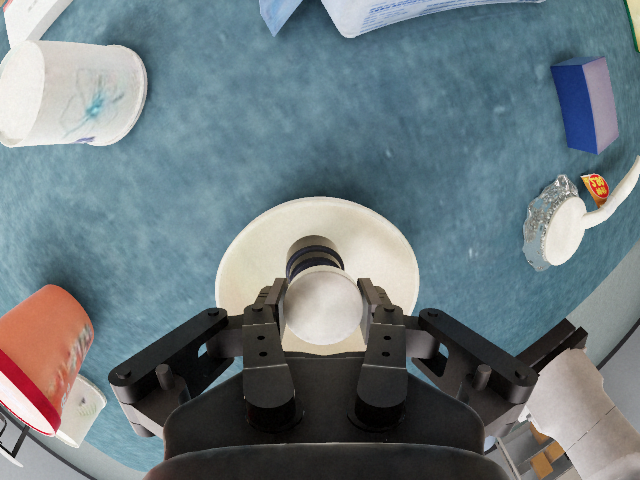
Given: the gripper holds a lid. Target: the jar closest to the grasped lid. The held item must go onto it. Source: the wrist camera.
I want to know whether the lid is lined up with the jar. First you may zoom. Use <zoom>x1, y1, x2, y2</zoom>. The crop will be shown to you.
<zoom>250, 220, 400, 370</zoom>
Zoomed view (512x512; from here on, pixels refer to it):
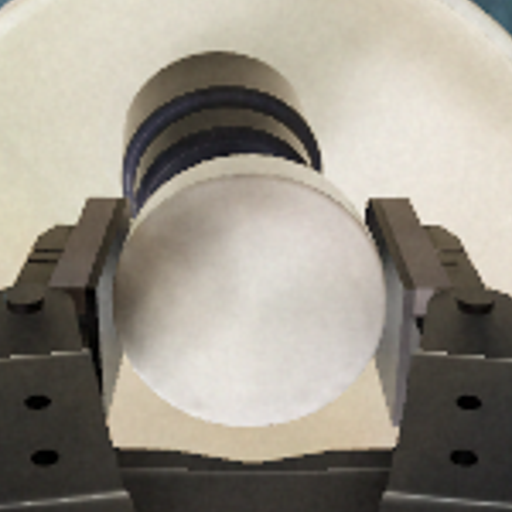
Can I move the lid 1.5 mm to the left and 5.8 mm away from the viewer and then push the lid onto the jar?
Not yet. Swing the lid's back end 3.3 degrees to the right and 16.1 degrees away from the viewer, pivoting on its leading end. Then make that move, and guide it straight on.
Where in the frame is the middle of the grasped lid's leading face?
(249, 278)
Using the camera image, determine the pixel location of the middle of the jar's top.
(228, 214)
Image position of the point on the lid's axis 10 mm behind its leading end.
(249, 301)
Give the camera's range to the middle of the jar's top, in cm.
17.6 cm
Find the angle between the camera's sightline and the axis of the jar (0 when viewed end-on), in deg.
32.6
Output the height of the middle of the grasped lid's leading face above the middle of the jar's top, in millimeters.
28.4
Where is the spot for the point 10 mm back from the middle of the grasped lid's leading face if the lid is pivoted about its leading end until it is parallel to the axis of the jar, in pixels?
(256, 317)
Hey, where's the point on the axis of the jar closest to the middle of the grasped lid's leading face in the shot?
(245, 308)
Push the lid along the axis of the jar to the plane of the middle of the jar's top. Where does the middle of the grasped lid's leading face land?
(232, 186)
